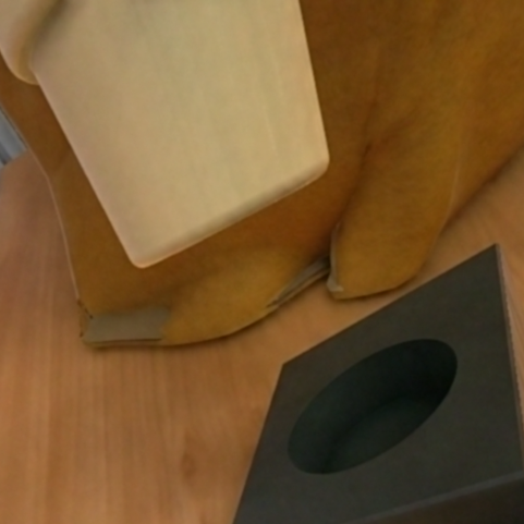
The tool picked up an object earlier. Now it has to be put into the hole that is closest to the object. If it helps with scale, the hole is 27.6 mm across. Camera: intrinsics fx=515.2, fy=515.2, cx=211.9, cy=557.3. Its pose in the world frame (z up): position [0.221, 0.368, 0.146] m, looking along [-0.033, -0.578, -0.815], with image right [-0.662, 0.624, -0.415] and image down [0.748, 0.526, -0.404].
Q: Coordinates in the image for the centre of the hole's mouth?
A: (363, 405)

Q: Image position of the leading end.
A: (229, 223)

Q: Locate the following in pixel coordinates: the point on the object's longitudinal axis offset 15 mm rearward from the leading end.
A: (174, 67)

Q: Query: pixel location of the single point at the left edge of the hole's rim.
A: (288, 457)

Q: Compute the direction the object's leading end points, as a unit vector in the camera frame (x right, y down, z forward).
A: [0.40, 0.76, 0.51]

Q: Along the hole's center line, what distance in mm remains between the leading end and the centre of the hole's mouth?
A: 32 mm

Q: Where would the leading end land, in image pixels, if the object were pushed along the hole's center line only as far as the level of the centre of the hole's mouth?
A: (357, 415)

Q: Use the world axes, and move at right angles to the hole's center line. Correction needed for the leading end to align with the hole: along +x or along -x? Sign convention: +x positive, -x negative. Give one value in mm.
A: -2

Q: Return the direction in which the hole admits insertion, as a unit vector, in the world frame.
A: [0.00, 0.40, -0.92]

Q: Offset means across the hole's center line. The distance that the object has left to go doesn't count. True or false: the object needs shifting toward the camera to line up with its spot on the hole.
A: False

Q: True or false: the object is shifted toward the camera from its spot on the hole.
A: True

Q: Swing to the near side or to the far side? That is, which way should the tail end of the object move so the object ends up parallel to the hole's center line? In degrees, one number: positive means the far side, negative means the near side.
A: -7

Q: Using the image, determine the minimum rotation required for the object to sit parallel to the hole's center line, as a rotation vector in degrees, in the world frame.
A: [1, 15, 7]

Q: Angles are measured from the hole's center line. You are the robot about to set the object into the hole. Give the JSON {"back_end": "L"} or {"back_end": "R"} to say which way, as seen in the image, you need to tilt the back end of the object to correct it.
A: {"back_end": "L"}

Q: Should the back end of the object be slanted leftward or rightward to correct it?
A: It should be slanted leftward.

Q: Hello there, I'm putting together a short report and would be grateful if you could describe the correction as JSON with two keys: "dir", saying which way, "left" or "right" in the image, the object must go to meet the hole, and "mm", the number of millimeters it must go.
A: {"dir": "right", "mm": 2}

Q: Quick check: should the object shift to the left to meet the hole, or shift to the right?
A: It should shift to the right.
